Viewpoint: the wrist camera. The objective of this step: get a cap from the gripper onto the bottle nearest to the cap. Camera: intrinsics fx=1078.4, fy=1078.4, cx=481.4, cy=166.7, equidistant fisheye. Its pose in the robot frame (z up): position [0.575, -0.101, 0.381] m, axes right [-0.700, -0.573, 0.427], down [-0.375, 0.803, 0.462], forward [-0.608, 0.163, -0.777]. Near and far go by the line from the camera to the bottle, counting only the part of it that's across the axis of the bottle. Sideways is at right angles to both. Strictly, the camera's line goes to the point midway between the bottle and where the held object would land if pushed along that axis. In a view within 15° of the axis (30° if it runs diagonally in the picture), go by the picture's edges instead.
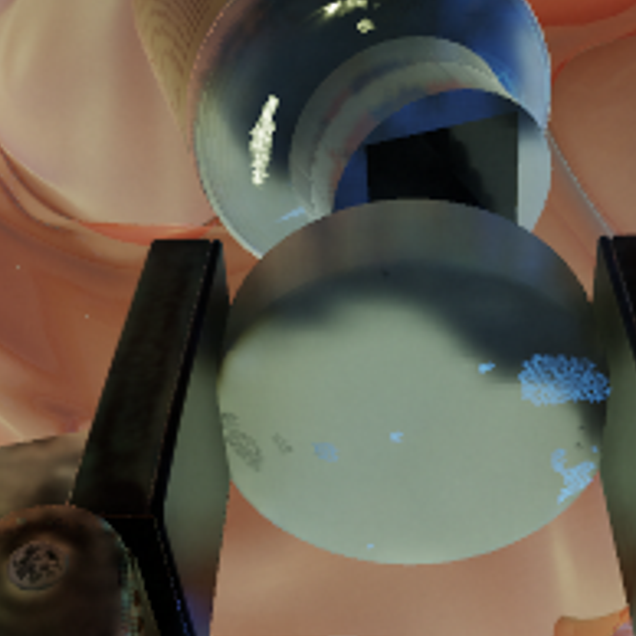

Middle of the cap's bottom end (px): [410, 362]
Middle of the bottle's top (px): [445, 198]
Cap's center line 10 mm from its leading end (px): [413, 426]
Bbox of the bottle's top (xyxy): [330, 88, 551, 297]

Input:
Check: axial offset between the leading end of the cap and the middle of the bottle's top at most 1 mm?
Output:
No
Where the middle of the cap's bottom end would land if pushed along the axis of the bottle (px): [324, 225]

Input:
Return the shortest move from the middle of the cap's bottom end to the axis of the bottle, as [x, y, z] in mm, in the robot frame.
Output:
[-13.1, -10.0, 0.0]

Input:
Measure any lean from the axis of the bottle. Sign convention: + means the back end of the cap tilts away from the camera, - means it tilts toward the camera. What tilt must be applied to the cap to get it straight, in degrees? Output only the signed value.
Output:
+12

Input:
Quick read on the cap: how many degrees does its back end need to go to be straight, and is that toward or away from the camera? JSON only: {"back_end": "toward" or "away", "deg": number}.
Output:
{"back_end": "away", "deg": 12}

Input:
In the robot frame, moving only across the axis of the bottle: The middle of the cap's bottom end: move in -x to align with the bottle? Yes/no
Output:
Yes

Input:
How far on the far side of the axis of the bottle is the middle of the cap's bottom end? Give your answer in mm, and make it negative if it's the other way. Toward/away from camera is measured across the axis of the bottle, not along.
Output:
-7.9

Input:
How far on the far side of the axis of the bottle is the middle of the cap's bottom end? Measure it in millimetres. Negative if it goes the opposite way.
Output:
-7.9

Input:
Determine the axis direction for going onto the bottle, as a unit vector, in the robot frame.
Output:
[0.00, 0.00, -1.00]

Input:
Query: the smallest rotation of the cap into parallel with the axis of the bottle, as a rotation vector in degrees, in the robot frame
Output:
[11, -18, 0]

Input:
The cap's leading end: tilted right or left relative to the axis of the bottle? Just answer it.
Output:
Right
